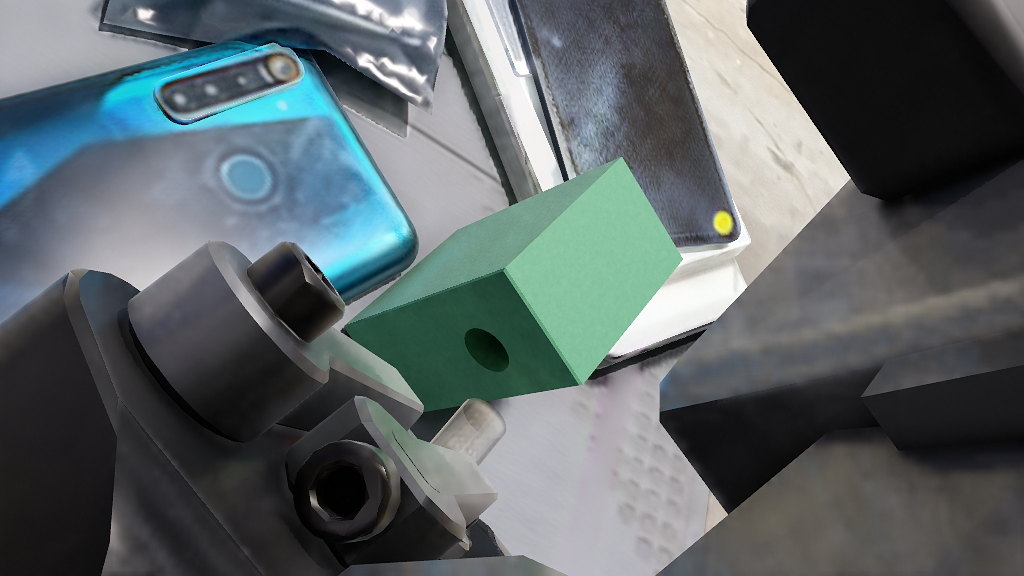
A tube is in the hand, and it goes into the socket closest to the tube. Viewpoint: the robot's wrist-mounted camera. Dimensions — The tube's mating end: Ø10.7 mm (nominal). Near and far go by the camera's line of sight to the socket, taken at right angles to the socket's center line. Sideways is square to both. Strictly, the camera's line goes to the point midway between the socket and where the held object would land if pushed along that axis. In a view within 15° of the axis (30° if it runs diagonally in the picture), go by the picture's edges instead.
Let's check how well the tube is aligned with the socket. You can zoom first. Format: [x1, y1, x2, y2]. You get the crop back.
[410, 290, 600, 480]
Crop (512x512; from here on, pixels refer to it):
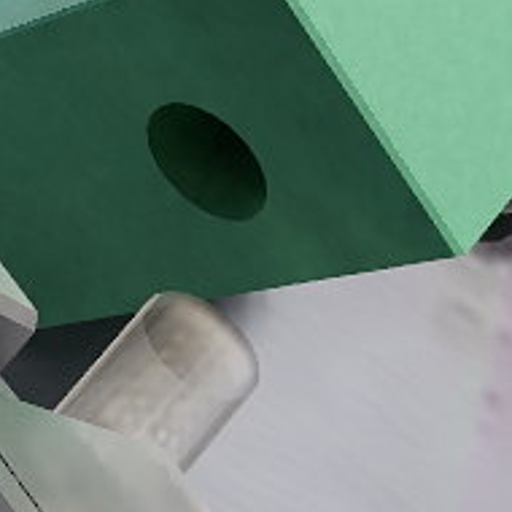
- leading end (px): (200, 346)
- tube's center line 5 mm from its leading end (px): (165, 388)
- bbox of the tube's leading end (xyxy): [143, 291, 259, 399]
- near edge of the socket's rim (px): (234, 130)
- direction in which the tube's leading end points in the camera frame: [0.51, -0.53, 0.67]
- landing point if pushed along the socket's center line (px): (295, 239)

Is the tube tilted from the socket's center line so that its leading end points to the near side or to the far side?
far side

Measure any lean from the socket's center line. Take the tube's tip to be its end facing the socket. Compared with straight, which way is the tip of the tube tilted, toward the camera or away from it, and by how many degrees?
Away from the camera, 4°
